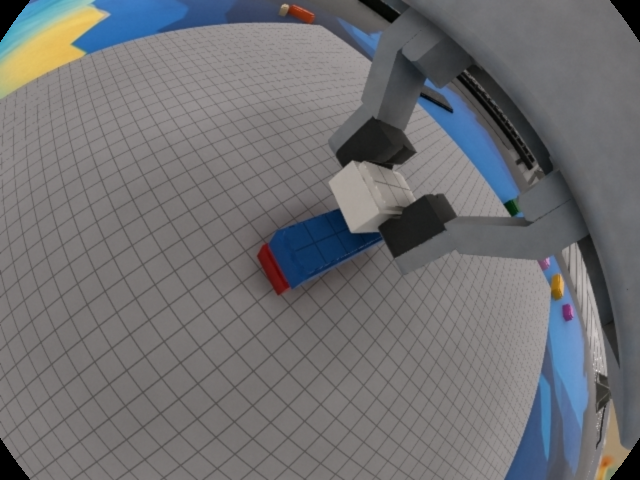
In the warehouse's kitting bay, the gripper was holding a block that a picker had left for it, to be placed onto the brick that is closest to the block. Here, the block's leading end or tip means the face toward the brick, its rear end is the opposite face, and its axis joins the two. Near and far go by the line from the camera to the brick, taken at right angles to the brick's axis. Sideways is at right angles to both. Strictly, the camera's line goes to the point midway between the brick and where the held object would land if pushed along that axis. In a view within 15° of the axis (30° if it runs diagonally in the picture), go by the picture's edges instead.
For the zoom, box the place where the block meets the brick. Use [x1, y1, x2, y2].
[200, 120, 420, 340]
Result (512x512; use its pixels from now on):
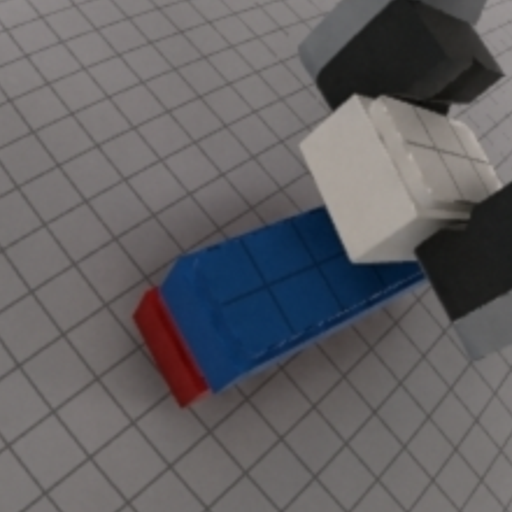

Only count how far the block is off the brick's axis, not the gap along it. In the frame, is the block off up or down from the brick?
up

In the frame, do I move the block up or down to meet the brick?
down

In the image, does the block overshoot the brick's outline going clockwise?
Yes.

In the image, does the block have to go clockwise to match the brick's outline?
No.

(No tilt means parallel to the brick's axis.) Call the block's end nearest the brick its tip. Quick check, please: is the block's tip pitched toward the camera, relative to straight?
Yes

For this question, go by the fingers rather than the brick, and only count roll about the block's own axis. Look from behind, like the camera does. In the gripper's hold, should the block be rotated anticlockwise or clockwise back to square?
It should be rotated anticlockwise by 8 degrees.

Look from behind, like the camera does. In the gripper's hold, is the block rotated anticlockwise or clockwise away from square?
It's rotated clockwise by 8 degrees.
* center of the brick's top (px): [360, 245]
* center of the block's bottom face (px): [384, 205]
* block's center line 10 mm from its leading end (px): [444, 161]
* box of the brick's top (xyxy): [191, 167, 482, 360]
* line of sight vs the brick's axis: 43 degrees
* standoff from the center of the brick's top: 7 mm
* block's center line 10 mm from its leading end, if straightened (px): [430, 162]
